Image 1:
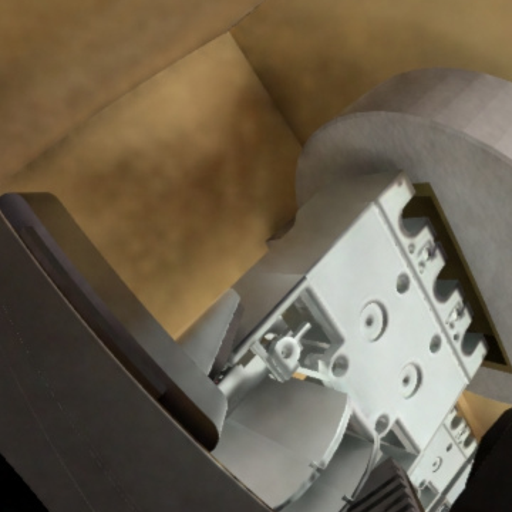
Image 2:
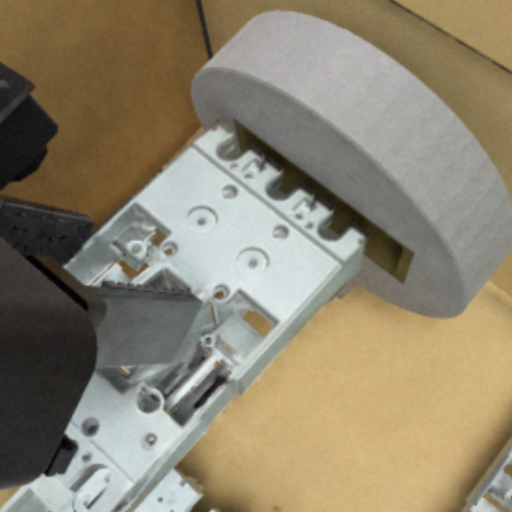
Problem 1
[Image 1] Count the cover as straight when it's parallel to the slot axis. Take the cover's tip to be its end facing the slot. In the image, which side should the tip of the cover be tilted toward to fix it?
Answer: Right
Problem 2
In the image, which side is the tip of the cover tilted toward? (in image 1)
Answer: Left
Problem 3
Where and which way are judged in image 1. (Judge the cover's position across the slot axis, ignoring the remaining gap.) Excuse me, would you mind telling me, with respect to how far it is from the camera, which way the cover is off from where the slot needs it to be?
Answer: Too near the camera
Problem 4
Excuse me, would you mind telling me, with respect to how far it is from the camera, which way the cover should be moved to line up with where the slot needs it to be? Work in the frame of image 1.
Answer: Farther from the camera
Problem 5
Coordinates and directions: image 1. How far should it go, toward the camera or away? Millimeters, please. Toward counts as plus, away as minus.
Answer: -6 mm
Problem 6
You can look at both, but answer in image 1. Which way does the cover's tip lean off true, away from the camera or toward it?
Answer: Away
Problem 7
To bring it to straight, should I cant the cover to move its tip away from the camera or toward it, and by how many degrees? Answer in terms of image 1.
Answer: Tip toward the camera, 5°
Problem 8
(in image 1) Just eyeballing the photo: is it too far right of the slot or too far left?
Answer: It's too far left.
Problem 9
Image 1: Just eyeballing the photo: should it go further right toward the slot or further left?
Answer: It should go further right.
